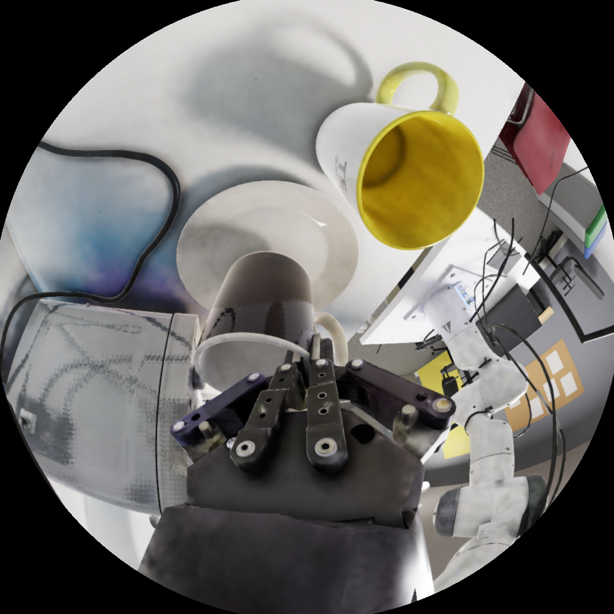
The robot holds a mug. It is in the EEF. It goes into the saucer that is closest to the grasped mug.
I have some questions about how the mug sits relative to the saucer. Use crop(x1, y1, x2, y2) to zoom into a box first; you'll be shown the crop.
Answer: crop(80, 140, 460, 520)
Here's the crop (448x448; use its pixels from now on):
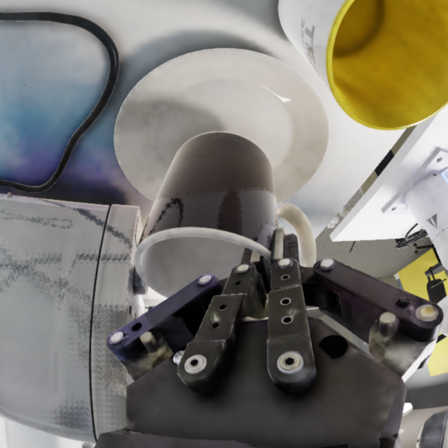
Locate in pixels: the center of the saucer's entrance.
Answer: (223, 156)
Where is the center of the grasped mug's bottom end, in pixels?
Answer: (222, 174)
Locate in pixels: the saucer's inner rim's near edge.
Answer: (220, 51)
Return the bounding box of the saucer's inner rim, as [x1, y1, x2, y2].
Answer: [116, 52, 327, 217]
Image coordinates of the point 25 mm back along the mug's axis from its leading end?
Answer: (218, 194)
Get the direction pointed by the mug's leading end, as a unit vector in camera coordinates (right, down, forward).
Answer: [-0.03, -0.66, 0.75]
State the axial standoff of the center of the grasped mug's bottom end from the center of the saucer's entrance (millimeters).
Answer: 12
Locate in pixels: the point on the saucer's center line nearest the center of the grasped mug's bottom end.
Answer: (223, 166)
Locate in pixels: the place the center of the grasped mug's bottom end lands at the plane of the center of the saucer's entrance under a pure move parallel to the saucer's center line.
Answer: (221, 165)
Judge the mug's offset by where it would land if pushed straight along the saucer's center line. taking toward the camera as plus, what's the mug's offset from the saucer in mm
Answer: -10 mm
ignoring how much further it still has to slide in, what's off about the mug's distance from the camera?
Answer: it's too far
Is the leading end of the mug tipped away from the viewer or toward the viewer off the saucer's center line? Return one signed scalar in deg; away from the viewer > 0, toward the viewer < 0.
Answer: 9.9
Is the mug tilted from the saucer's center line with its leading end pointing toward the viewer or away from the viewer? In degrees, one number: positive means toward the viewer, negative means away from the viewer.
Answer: -9.9
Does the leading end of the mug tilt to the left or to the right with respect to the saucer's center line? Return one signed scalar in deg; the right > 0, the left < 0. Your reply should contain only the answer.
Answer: 7.9
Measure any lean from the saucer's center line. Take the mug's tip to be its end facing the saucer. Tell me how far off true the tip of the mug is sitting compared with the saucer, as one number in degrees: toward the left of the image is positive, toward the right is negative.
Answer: -7.9°
